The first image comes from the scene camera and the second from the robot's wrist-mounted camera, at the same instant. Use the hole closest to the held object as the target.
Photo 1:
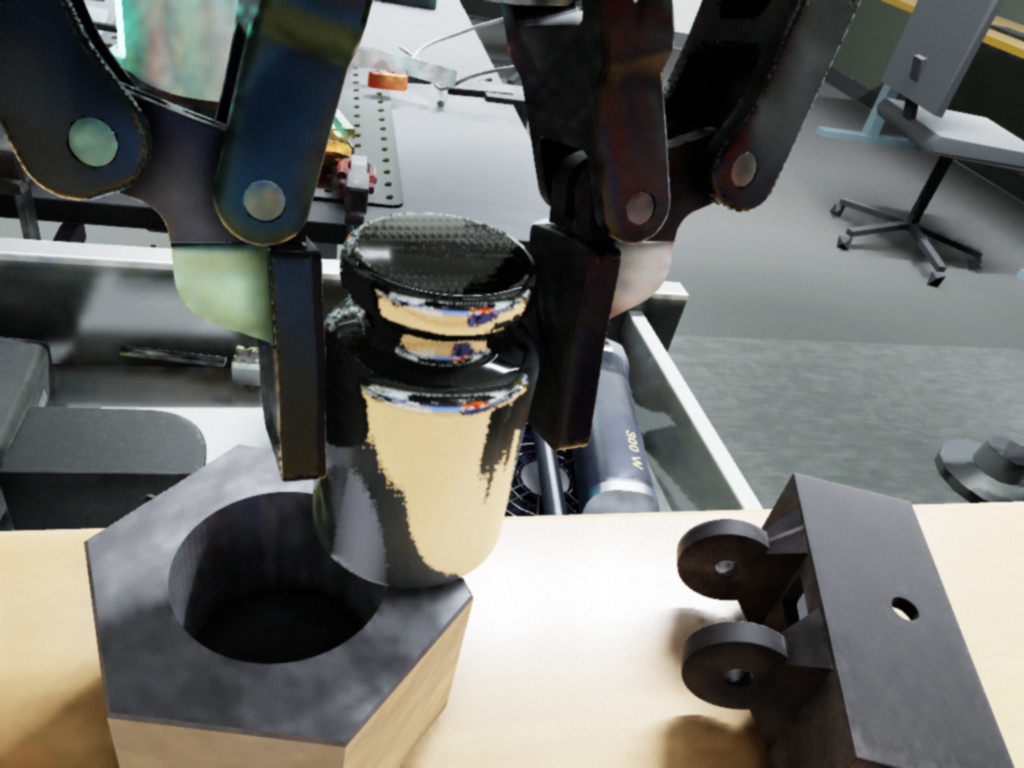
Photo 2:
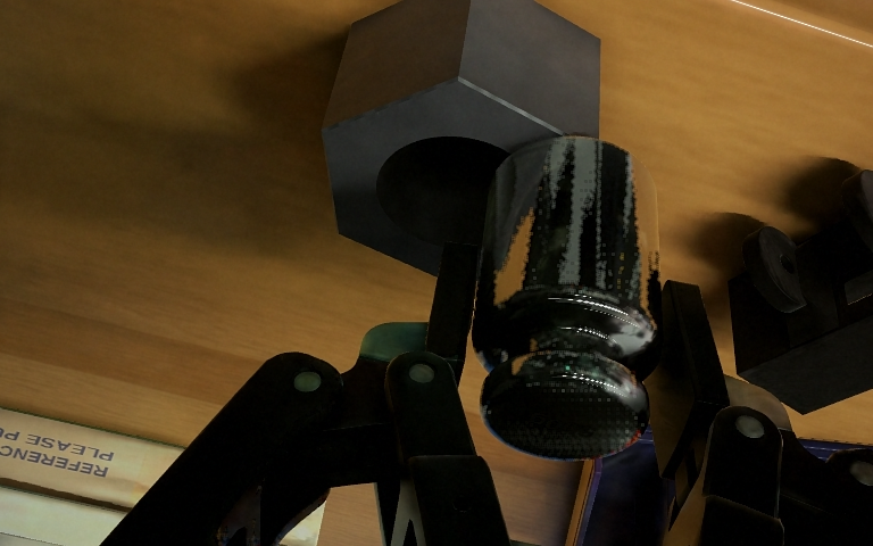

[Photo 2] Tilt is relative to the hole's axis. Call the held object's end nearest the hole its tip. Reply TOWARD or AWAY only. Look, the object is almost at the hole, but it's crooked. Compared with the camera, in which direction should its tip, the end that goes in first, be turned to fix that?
TOWARD
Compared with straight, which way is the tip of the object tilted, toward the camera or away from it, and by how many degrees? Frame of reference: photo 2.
Away from the camera, 2°
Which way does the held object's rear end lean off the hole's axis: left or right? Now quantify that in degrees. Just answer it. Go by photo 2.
0 deg
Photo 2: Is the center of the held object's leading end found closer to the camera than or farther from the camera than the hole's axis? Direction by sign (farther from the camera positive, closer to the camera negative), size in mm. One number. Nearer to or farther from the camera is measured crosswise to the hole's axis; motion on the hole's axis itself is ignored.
-4.4
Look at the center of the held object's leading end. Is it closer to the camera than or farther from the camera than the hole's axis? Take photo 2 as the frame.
Closer
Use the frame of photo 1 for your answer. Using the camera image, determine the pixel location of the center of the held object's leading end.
[408, 515]
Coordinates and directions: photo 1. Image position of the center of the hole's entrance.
[283, 568]
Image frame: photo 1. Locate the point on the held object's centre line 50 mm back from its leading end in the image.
[437, 303]
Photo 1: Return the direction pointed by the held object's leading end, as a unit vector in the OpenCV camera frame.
[-0.17, 0.80, 0.57]
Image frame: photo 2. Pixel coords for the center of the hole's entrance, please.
[457, 196]
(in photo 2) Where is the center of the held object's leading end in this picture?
[571, 195]
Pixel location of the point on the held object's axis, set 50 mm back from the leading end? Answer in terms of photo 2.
[564, 380]
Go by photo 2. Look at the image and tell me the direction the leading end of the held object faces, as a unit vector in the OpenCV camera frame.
[0.12, -0.77, 0.63]
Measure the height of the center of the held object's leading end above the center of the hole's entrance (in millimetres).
0.6 mm
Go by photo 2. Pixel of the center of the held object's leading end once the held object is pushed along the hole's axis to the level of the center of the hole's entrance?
[571, 193]
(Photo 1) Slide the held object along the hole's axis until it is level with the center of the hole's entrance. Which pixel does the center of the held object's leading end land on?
[408, 517]
